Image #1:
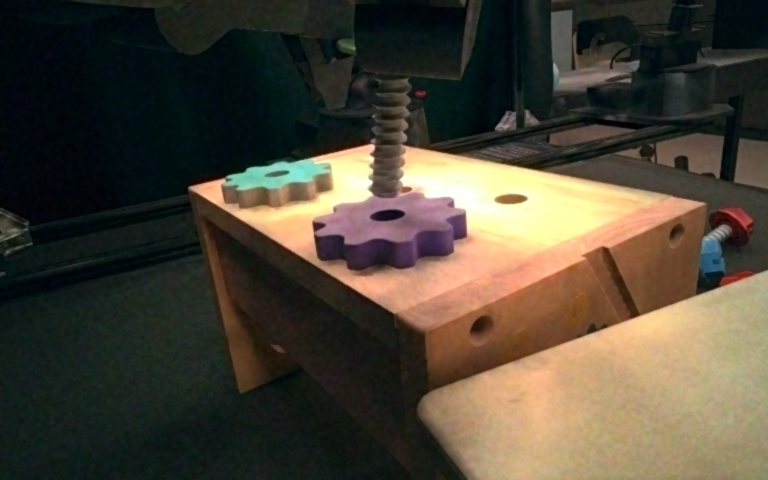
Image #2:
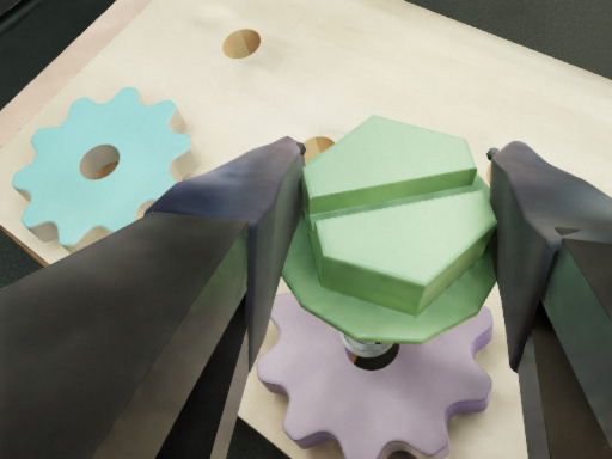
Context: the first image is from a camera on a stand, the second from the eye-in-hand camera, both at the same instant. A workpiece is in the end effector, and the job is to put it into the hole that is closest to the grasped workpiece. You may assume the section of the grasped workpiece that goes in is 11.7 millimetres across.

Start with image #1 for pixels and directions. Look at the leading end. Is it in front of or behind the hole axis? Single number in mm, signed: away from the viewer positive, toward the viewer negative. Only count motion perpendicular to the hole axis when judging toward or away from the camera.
-0.3
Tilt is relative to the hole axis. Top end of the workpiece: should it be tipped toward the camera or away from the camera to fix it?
away
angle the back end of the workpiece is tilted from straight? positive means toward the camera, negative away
+6°
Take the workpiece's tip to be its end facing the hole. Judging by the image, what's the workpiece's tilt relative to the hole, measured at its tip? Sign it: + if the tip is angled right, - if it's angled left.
-10°
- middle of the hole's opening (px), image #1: (387, 214)
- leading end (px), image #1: (383, 193)
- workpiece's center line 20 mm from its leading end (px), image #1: (387, 135)
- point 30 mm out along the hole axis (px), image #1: (377, 127)
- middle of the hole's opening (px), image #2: (371, 343)
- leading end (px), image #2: (365, 332)
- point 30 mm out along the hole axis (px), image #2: (351, 286)
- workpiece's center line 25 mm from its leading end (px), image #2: (374, 286)
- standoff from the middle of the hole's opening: 7.9 mm
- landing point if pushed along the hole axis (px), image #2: (370, 345)
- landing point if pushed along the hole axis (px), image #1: (385, 215)
